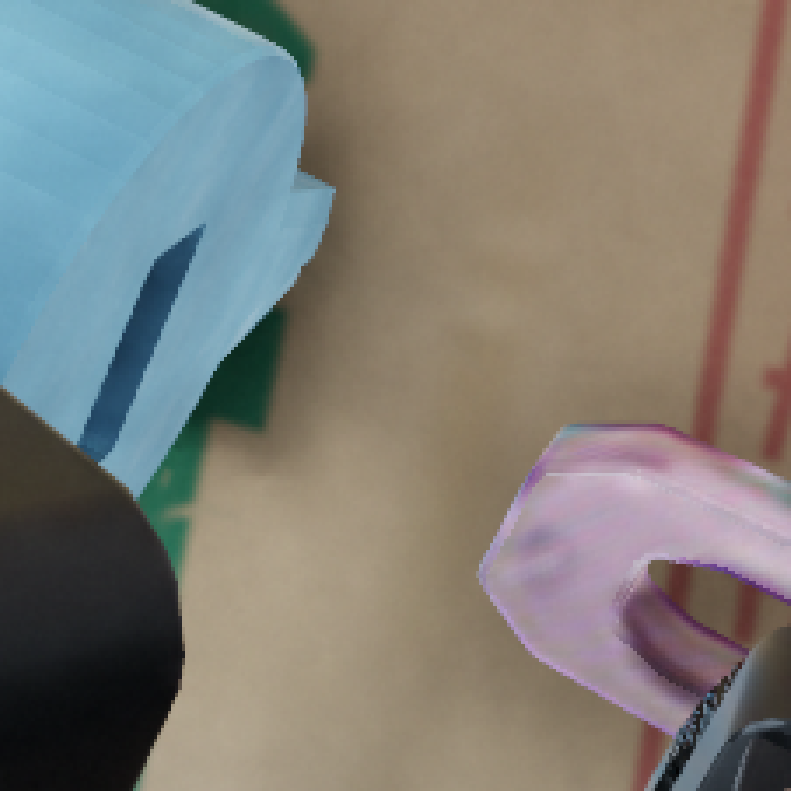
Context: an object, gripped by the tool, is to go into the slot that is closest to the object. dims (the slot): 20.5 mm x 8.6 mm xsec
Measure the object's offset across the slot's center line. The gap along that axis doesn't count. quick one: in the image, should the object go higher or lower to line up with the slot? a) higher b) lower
b
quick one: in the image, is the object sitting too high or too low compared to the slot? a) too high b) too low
a
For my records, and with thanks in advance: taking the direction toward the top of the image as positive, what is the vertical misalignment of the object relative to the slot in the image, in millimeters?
+3.3 mm
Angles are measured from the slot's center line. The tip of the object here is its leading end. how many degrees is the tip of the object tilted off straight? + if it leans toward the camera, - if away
+2.1°
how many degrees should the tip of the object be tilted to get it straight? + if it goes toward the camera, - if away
-2.1°
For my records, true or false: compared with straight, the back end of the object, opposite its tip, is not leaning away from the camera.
False
